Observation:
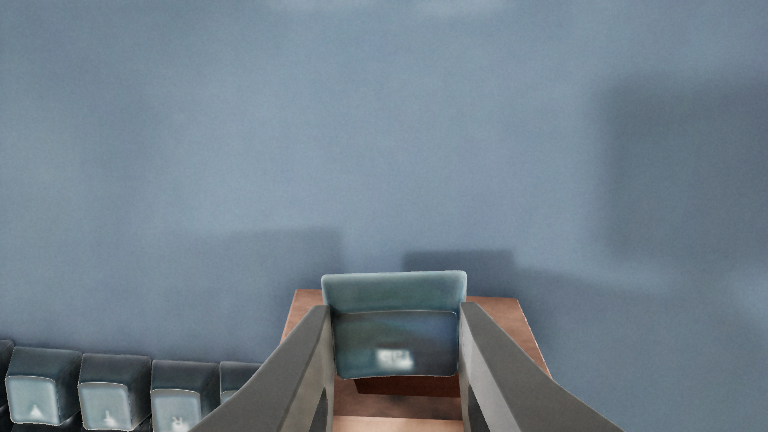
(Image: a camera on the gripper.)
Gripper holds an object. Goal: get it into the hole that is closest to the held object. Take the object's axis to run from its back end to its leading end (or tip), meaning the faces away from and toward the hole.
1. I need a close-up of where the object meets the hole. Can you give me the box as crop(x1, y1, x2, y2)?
crop(170, 82, 520, 432)
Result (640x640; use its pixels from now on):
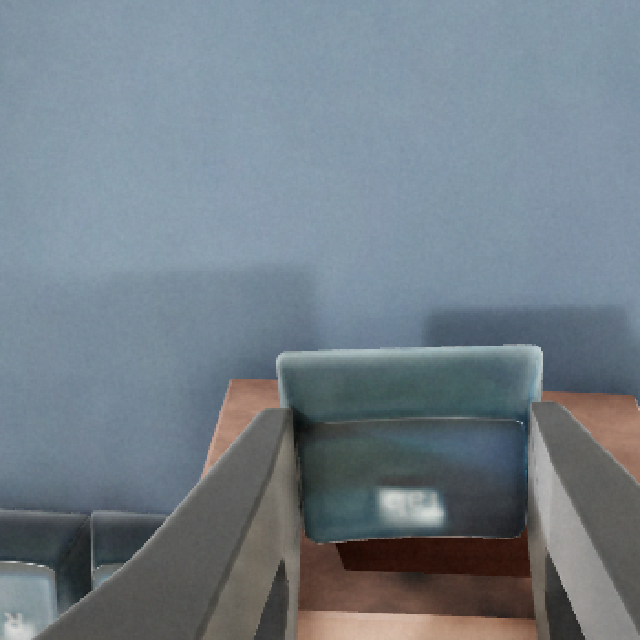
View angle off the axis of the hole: 56°
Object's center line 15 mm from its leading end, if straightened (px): (422, 390)
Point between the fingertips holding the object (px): (411, 452)
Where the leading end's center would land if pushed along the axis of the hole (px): (411, 555)

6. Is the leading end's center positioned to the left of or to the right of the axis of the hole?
Left

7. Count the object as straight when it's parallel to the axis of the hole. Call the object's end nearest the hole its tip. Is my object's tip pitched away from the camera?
Yes.
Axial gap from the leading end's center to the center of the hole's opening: 4.9 mm
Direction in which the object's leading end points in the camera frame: [0.03, 0.92, 0.38]
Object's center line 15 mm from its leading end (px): (410, 393)
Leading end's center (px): (414, 516)
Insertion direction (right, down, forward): [-0.05, 0.94, 0.34]
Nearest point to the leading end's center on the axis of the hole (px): (460, 501)
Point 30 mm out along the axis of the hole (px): (477, 288)
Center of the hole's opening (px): (457, 539)

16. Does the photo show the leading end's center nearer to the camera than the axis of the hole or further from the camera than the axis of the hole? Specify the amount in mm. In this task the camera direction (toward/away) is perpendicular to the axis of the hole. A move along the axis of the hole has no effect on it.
Nearer, 3.6 mm

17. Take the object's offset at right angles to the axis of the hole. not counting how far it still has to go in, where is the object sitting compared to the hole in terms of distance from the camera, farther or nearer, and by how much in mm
nearer, 3.6 mm
